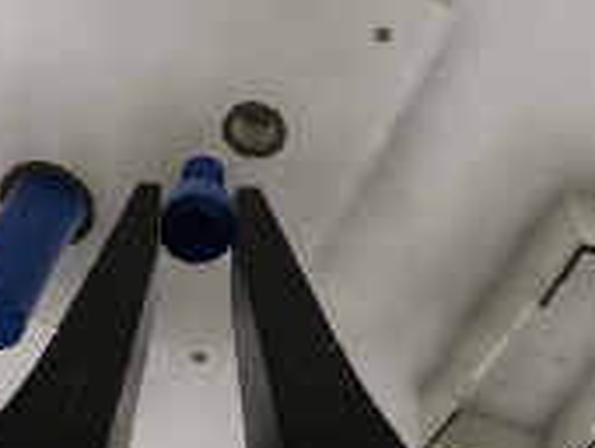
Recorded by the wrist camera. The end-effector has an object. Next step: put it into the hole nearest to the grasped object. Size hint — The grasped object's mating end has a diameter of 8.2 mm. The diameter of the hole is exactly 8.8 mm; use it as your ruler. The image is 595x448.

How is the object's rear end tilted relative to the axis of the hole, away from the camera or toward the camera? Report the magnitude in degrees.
Toward, 12.9 degrees

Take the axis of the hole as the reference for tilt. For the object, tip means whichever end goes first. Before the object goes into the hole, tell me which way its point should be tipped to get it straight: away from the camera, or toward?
Toward

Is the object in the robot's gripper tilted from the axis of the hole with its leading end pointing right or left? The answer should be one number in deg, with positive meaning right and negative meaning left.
-3.5

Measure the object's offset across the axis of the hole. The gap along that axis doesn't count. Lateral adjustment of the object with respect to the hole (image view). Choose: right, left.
Right

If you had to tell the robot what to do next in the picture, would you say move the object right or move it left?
I'd say move it right.

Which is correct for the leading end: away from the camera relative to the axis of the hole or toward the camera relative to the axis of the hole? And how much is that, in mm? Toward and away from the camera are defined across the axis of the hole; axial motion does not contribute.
Away, 7.1 mm

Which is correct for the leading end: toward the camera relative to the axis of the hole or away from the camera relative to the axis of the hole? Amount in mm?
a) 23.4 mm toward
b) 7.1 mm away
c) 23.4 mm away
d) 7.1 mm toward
b
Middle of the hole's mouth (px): (254, 131)
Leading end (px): (202, 174)
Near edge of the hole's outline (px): (259, 111)
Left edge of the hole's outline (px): (232, 126)
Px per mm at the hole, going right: 5.1
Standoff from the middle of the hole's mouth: 8.9 mm
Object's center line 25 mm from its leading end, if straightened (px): (181, 249)
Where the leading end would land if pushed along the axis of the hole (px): (209, 152)
